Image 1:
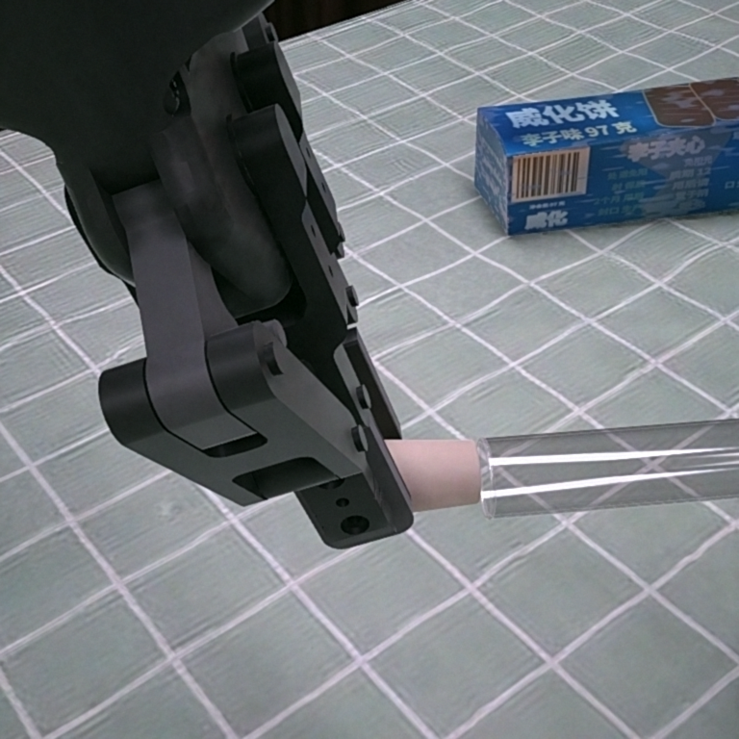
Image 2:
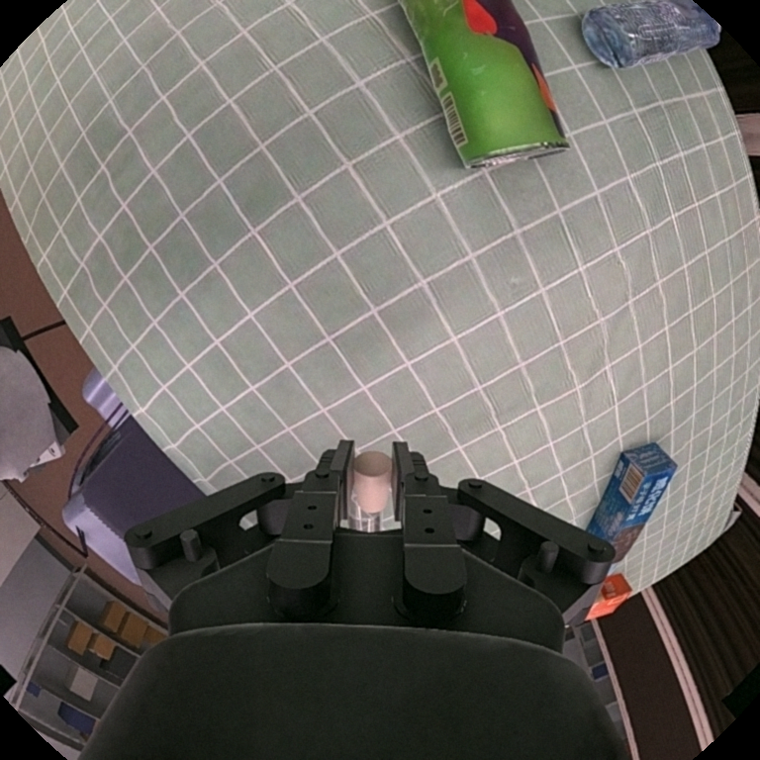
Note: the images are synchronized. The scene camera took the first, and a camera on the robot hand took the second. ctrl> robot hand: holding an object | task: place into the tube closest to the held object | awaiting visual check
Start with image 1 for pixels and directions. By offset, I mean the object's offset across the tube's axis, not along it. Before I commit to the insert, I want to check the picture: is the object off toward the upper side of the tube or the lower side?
It's off toward the upper side in the picture.
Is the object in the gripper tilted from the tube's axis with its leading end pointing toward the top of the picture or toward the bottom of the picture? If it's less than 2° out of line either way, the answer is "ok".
ok
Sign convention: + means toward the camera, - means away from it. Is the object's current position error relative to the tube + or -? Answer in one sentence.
The error is -.
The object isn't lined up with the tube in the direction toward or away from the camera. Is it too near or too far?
Too far
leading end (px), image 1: (476, 471)
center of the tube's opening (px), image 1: (482, 478)
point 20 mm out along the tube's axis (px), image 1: (399, 485)
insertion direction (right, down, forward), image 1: [1.00, -0.07, 0.06]
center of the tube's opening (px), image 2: (364, 505)
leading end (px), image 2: (372, 502)
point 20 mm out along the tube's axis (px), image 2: (363, 478)
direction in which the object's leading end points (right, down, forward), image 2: [-0.03, 0.88, 0.47]
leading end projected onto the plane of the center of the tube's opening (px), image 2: (372, 503)
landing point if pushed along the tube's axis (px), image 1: (479, 471)
